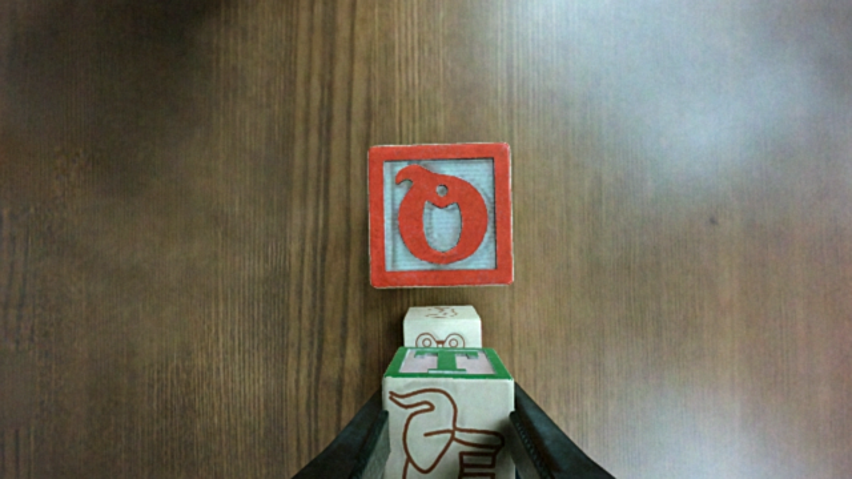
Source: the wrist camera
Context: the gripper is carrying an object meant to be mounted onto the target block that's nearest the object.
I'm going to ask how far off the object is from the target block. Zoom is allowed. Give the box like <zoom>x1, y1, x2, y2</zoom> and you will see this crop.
<zoom>310, 249, 540, 479</zoom>
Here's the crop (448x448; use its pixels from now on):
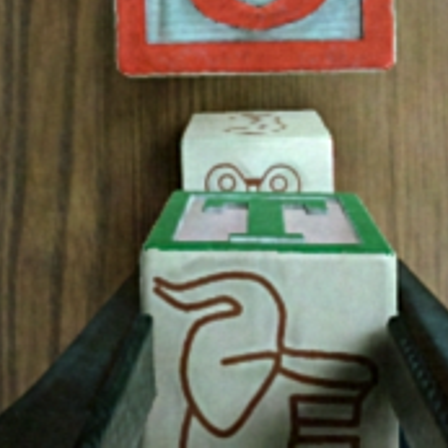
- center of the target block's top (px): (258, 214)
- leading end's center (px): (264, 287)
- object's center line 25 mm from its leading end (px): (266, 367)
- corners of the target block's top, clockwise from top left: (179, 140), (333, 136), (338, 289), (183, 292)
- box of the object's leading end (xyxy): [170, 188, 360, 390]
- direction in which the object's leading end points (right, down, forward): [0.05, 0.09, 0.99]
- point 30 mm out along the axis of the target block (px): (262, 282)
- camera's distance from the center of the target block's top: 13.6 cm
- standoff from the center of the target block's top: 25.5 mm
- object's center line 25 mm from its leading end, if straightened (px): (271, 383)
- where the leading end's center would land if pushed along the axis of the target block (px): (260, 229)
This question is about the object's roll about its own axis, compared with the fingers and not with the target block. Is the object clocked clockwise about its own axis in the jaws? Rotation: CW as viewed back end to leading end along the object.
yes
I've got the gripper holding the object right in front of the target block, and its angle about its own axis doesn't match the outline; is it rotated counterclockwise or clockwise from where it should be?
It's rotated 1.9° clockwise from where it should be.
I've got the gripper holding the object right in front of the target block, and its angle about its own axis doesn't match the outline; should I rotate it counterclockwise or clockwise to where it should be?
Rotate it 1.9° counterclockwise.
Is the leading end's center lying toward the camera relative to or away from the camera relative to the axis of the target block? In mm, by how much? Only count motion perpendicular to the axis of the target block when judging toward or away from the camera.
away, 2.8 mm
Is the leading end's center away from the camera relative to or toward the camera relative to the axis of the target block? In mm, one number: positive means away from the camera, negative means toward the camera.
2.8
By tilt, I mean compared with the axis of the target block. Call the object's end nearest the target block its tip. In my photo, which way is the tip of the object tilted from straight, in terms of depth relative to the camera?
Away from the camera
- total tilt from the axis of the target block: 4.3°
